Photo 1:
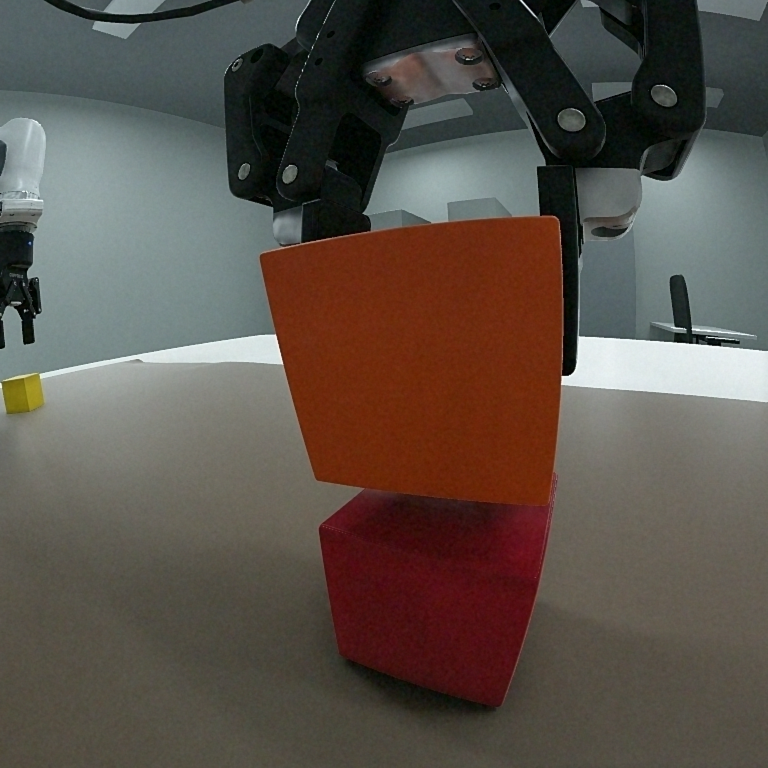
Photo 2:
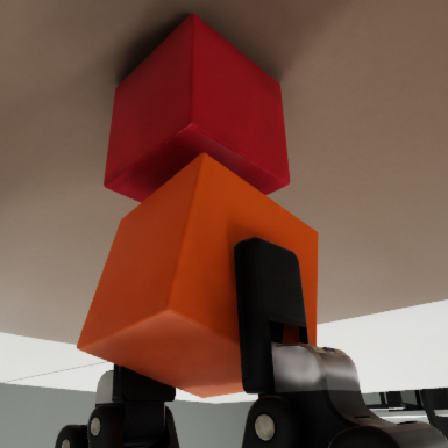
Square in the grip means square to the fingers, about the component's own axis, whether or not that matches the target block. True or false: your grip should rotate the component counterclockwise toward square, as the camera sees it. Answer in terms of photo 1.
False
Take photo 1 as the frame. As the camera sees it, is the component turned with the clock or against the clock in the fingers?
against
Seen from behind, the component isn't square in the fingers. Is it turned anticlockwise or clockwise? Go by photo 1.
anticlockwise
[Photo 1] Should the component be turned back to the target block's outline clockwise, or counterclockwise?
clockwise
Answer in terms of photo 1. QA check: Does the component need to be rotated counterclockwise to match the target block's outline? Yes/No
No
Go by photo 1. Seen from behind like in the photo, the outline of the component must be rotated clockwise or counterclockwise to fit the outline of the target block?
clockwise
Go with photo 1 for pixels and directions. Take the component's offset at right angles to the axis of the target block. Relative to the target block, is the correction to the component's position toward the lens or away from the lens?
Toward the lens
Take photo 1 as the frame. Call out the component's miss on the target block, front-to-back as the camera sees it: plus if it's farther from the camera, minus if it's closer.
+6 mm
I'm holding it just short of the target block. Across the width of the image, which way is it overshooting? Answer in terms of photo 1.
To the left.
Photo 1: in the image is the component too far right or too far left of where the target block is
too far left
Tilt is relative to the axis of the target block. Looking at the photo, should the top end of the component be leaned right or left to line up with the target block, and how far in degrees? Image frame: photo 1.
Right, 4.0°
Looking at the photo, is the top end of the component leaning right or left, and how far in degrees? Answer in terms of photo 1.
Left, 4.0°
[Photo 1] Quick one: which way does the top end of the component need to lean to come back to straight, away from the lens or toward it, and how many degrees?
Away from the lens, 12.6°
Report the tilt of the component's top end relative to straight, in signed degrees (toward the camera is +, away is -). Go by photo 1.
+12.6°
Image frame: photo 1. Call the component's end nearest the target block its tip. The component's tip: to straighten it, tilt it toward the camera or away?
Toward, by 12.6°.
